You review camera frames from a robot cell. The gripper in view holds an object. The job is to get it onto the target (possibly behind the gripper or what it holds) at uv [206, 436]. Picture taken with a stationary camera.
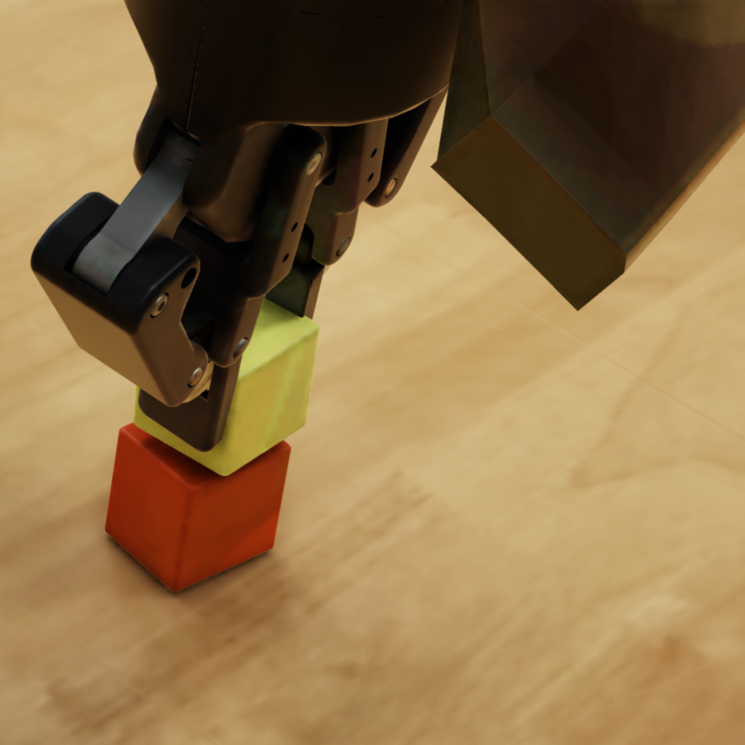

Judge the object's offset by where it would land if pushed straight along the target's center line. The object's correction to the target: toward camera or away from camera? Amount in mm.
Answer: Away from camera, 1 mm.
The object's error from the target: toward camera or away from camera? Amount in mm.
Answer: Toward camera, 1 mm.
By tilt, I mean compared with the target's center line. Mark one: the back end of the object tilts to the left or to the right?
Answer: left
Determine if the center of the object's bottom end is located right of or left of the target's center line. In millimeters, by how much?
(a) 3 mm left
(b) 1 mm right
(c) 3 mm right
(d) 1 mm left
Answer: c
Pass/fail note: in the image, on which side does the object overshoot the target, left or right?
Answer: Right
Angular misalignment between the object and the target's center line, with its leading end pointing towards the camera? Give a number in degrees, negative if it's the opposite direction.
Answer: -10.2
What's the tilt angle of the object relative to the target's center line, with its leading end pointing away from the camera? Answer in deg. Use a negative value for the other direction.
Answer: 10.2
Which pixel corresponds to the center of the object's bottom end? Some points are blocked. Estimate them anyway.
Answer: (219, 423)
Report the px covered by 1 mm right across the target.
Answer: 4.1
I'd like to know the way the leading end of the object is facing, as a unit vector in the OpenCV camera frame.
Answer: [-0.11, 0.69, 0.72]
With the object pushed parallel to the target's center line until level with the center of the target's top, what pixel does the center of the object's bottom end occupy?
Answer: (217, 439)
